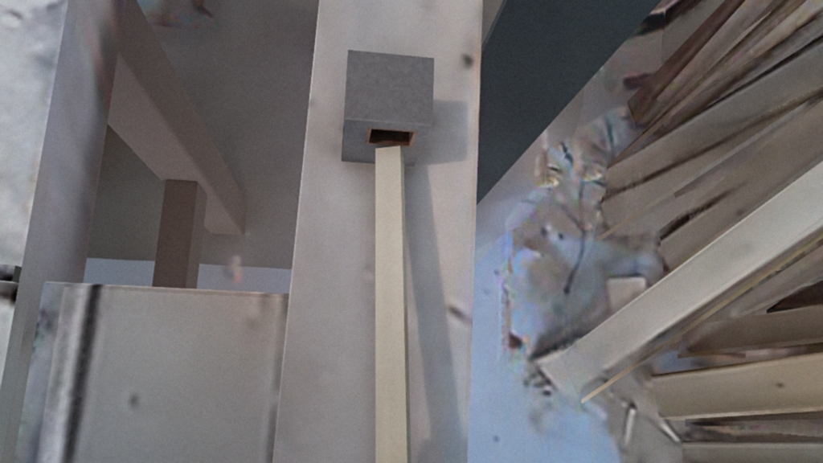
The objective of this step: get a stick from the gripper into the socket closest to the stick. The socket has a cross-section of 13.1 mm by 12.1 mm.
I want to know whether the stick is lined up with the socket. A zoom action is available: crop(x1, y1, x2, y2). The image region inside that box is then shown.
crop(330, 100, 490, 260)
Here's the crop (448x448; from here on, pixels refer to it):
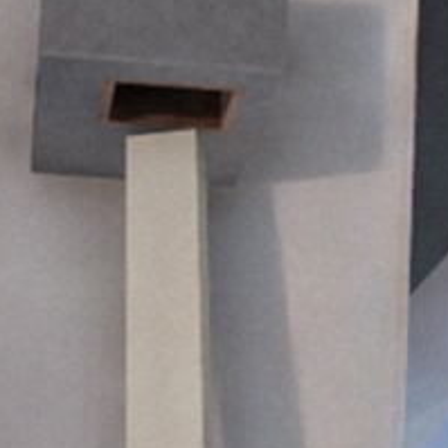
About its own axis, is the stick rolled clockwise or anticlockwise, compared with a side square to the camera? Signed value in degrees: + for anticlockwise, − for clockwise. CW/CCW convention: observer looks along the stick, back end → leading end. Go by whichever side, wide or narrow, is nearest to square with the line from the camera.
+10
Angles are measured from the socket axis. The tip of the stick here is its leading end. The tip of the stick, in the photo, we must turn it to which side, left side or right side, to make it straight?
right
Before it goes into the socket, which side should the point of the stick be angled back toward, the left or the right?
It should be angled back toward the right.
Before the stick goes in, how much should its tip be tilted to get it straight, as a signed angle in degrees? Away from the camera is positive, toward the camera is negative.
-14°
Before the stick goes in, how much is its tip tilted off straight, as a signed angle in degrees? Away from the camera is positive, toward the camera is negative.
+14°
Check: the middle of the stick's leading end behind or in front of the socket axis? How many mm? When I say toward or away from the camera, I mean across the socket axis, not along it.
5.1 mm behind
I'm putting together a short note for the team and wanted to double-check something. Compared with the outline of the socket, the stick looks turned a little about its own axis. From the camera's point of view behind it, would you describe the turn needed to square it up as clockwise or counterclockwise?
Clockwise
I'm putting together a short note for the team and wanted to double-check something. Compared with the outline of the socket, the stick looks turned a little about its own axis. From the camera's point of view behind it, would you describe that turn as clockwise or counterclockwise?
Counterclockwise
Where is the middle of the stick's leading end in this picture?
(166, 149)
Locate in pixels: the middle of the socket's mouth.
(169, 106)
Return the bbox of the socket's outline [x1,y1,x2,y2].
[108, 81, 234, 129]
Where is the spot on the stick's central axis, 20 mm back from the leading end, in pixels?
(168, 302)
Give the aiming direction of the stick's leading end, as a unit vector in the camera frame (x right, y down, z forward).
[-0.03, -0.90, 0.44]
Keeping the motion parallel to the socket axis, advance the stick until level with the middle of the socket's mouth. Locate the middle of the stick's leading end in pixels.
(167, 122)
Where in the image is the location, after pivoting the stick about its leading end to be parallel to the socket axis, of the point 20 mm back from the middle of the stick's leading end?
(159, 318)
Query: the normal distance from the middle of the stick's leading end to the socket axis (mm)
5.1
